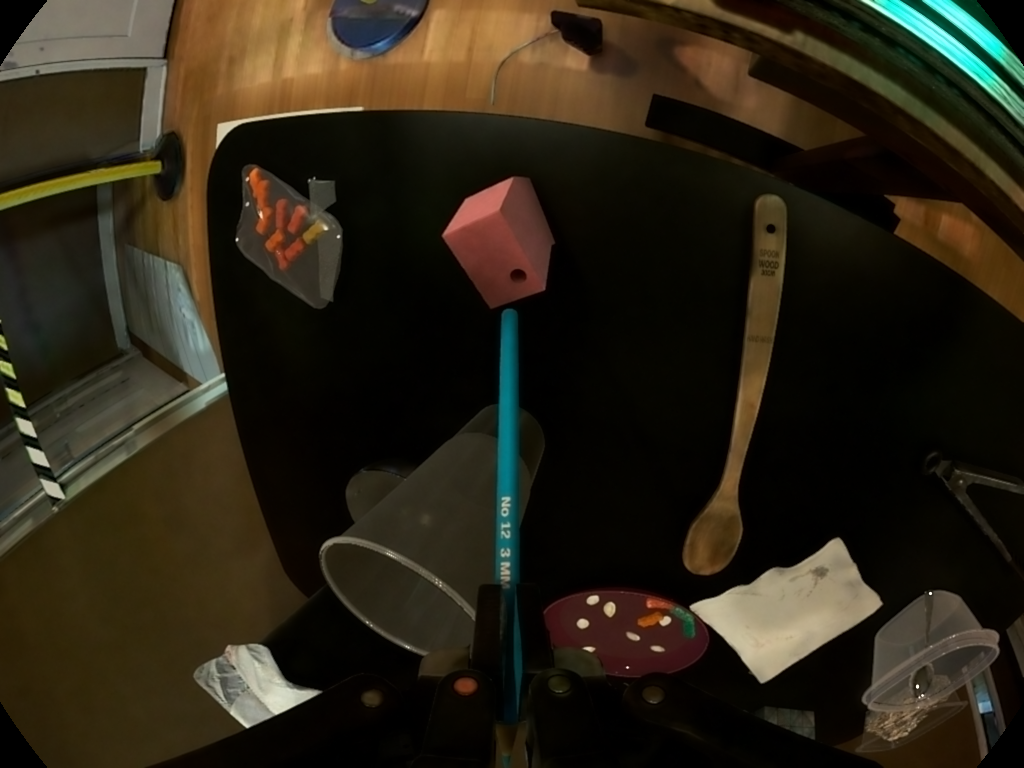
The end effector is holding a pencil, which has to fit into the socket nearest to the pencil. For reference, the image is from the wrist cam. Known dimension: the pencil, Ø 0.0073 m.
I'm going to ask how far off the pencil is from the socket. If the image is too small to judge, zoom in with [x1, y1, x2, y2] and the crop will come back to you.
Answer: [470, 260, 580, 370]
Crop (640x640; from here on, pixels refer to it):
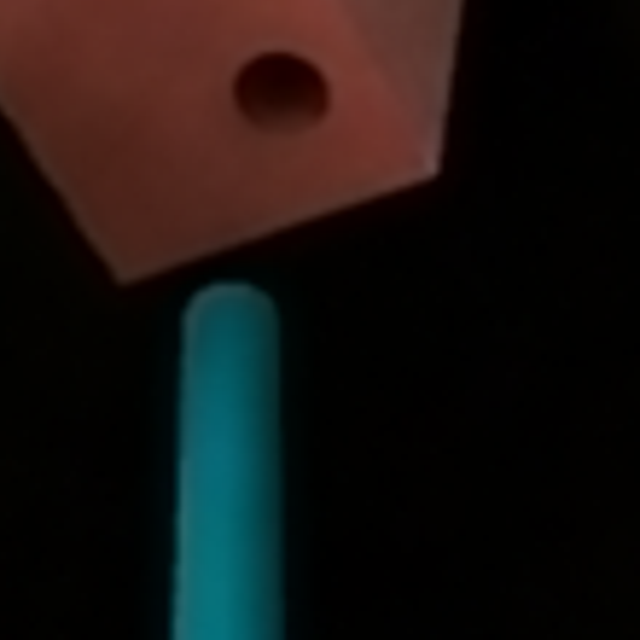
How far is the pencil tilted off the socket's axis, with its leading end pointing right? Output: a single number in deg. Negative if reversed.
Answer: -9
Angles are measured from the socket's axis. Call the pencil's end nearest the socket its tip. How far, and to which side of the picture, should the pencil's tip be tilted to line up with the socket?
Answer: 9° to the right
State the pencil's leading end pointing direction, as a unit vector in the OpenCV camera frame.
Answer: [0.00, -0.80, 0.60]
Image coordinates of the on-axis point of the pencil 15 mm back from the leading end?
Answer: [230, 452]
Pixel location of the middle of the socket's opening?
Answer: [281, 93]
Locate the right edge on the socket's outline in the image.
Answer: [329, 105]
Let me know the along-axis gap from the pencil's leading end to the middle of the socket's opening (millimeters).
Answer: 30.0 mm
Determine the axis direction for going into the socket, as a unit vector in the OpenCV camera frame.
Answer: [0.14, -0.72, 0.68]
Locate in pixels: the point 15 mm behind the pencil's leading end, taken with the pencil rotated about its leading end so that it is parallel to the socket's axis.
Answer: [202, 434]
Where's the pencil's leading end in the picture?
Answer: [232, 312]
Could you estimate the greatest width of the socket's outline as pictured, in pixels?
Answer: 100 px
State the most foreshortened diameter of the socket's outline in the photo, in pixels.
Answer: 82 px
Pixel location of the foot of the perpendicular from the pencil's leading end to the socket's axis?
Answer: [231, 295]
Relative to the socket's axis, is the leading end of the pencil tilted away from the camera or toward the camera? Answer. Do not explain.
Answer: toward
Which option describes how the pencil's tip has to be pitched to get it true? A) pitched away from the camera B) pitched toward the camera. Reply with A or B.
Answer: A
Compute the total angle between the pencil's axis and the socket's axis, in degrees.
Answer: 10°
